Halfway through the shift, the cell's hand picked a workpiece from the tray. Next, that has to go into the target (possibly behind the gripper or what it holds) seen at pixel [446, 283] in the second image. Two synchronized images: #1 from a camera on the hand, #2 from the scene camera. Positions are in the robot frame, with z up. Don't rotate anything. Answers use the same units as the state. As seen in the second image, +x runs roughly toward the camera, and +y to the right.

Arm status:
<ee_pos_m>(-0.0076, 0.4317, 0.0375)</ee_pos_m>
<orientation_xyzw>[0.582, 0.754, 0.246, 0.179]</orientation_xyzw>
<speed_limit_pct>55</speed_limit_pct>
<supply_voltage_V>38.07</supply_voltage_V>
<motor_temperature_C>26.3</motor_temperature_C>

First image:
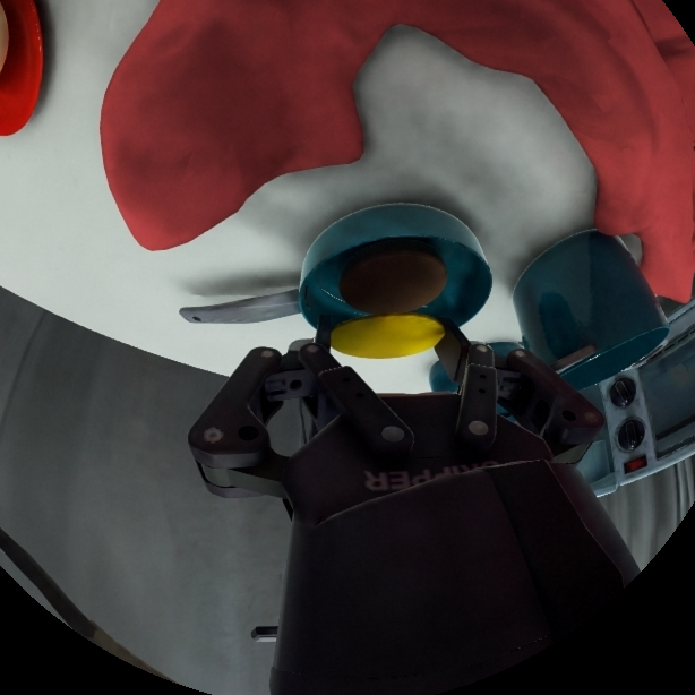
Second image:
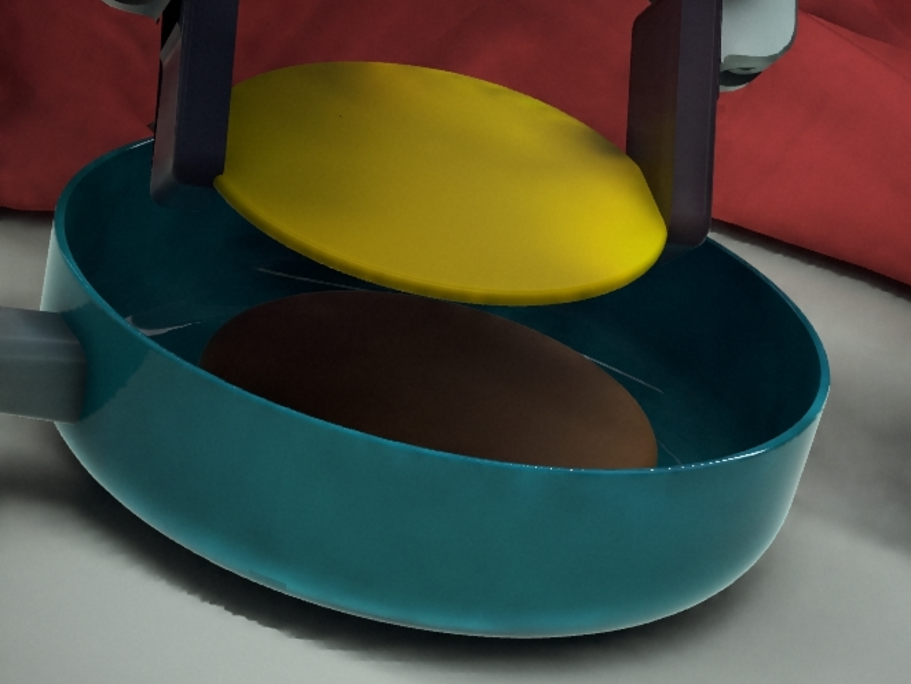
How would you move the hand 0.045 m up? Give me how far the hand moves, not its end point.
(0.0000, 0.0000, 0.0450)
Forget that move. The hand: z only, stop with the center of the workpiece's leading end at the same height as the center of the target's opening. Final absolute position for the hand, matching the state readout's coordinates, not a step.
(-0.0076, 0.4317, 0.0203)
